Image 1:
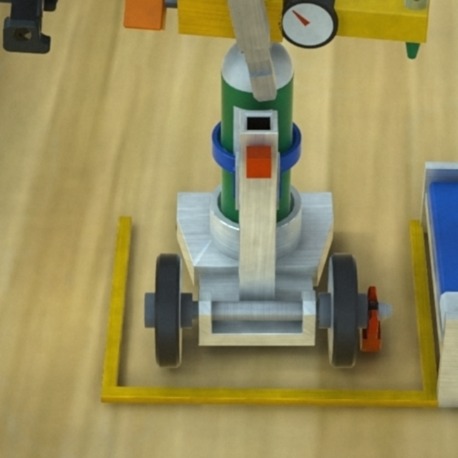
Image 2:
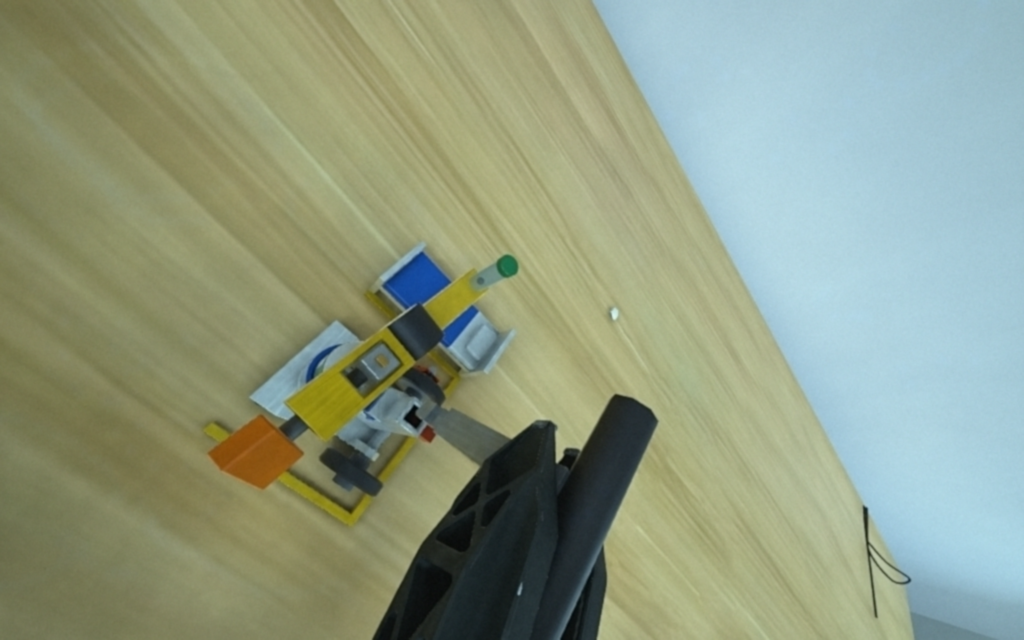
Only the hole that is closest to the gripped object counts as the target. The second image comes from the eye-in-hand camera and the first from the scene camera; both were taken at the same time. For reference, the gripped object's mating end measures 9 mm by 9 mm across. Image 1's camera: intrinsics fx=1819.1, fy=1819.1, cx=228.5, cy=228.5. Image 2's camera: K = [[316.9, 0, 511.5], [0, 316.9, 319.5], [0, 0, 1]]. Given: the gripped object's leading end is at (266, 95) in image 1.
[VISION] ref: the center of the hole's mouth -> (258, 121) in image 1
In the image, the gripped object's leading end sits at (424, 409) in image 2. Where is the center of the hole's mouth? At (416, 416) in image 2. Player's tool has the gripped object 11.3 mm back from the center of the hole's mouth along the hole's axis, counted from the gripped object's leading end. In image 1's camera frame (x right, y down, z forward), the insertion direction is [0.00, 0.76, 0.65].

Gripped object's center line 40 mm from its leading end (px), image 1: (250, 20)
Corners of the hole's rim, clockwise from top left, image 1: (245, 113), (271, 113), (271, 129), (245, 129)
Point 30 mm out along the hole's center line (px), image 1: (259, 59)
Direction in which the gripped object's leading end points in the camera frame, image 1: [0.17, 0.64, 0.75]
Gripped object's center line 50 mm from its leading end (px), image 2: (474, 441)
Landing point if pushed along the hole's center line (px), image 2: (416, 409)
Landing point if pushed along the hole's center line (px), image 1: (266, 118)
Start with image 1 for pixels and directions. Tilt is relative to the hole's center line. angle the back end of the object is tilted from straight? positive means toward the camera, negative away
+9°
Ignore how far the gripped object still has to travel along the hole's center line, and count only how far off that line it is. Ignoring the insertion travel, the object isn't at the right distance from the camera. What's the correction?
Bring it closer to the camera.
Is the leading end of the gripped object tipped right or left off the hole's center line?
Right
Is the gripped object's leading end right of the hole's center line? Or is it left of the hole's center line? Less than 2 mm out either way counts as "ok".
Right
